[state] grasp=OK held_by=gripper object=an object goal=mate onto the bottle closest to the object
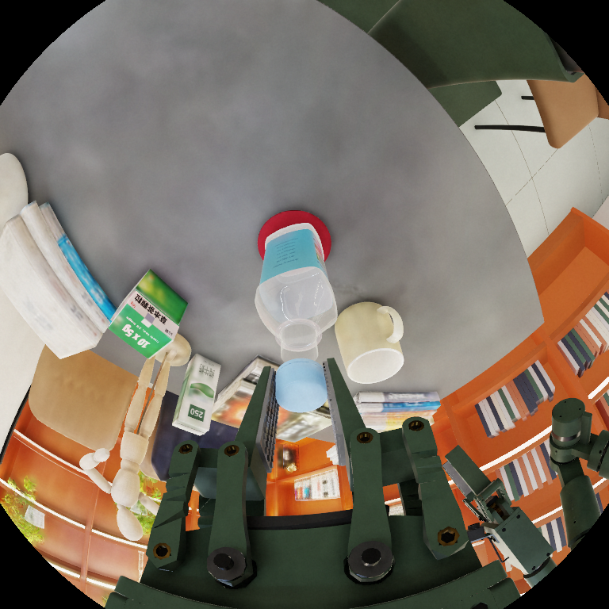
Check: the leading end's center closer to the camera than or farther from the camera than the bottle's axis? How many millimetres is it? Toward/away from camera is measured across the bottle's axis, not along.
3.6 mm farther

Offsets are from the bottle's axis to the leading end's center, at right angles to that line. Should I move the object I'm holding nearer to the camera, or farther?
I should move it nearer.

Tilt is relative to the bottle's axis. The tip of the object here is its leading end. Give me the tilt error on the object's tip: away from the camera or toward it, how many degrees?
Away from the camera, 9.1°
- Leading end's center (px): (300, 375)
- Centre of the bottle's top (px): (298, 336)
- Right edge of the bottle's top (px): (322, 335)
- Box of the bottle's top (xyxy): [274, 319, 322, 351]
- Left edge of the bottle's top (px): (274, 337)
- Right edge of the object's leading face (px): (324, 374)
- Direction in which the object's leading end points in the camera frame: [-0.06, -0.50, 0.86]
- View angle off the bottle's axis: 46.6°
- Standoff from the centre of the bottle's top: 31.2 mm
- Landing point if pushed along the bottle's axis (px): (298, 340)
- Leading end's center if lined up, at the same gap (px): (300, 372)
